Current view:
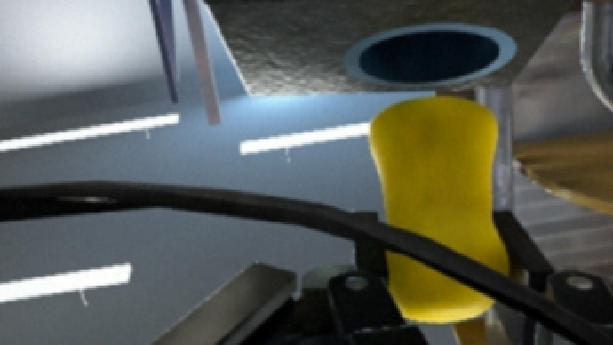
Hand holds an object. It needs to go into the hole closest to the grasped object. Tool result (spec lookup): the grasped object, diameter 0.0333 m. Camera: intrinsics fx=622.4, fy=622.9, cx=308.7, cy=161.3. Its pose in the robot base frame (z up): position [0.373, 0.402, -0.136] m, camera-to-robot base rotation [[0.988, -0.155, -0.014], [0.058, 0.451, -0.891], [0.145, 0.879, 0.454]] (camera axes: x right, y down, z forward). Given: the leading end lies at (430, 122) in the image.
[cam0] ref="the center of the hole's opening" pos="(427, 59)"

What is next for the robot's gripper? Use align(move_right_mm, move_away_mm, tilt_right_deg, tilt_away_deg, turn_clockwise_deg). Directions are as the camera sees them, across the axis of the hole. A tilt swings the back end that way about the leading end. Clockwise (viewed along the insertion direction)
align(0.2, -16.3, -1, 9, 0)

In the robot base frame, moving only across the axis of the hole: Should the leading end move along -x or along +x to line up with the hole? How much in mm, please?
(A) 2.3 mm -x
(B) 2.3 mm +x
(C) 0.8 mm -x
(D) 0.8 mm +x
A

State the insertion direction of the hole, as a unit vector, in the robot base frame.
[0.13, -0.63, -0.76]

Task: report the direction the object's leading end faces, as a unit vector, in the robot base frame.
[0.15, -0.75, -0.65]

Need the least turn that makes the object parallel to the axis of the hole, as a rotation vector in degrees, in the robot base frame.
[9, 1, 0]

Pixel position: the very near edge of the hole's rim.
(425, 30)

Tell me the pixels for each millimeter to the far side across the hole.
1.5

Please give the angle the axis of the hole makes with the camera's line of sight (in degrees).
69°

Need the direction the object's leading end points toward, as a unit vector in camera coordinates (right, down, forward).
[0.01, -0.93, 0.37]

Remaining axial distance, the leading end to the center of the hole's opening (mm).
11.4 mm

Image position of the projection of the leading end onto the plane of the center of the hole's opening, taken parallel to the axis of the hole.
(427, 81)

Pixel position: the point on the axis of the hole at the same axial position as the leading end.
(429, 103)
